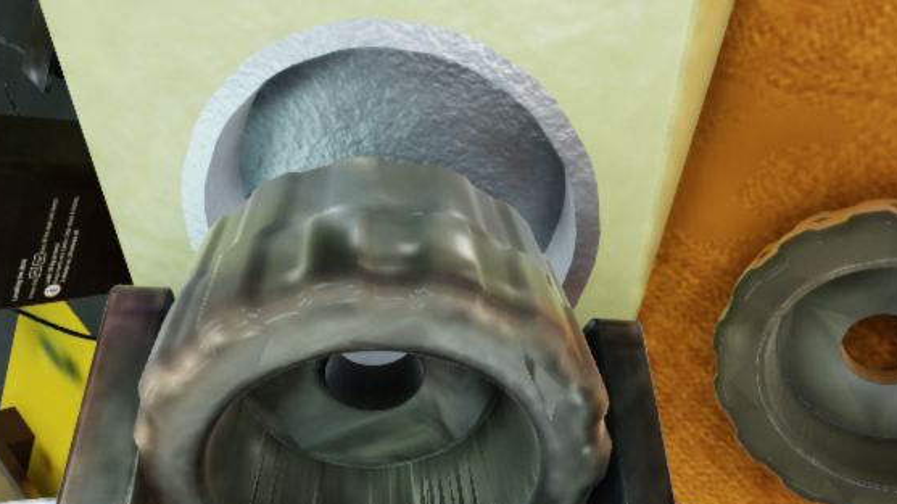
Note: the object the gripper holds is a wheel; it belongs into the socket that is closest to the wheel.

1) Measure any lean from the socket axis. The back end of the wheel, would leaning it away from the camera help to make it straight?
Yes
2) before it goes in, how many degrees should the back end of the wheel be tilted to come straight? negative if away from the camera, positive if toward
-3°
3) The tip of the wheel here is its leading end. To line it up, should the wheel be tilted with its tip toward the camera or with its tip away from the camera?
Tilt it 3° with its tip toward the camera.
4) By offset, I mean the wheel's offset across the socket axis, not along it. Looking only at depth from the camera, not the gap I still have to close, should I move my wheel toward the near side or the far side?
Toward the near side.
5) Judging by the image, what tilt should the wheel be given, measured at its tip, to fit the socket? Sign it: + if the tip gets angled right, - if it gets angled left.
9°
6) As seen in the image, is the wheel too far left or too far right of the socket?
Too far right
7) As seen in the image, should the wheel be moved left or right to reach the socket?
Left
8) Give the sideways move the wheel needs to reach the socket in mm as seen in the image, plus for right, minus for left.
-2 mm
